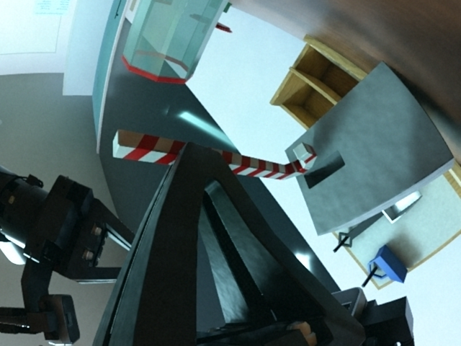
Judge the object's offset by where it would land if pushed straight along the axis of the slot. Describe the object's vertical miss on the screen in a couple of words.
Too far up
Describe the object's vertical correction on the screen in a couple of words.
Move it down
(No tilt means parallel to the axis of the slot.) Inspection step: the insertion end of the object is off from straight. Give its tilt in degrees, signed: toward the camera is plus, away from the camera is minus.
-9°
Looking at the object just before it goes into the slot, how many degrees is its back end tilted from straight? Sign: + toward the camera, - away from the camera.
+9°
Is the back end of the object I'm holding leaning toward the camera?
Yes.
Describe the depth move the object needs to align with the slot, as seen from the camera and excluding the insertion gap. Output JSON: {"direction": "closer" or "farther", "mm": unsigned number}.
{"direction": "closer", "mm": 9}
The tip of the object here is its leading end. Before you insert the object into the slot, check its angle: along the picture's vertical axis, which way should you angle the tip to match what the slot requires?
Up
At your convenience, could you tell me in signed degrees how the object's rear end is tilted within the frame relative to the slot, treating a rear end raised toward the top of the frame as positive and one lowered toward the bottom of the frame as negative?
+4°
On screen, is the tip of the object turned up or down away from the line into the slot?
down
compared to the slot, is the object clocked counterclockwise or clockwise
counterclockwise
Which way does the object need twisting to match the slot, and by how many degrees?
Clockwise, 3°
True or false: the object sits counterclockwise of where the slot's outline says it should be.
True.
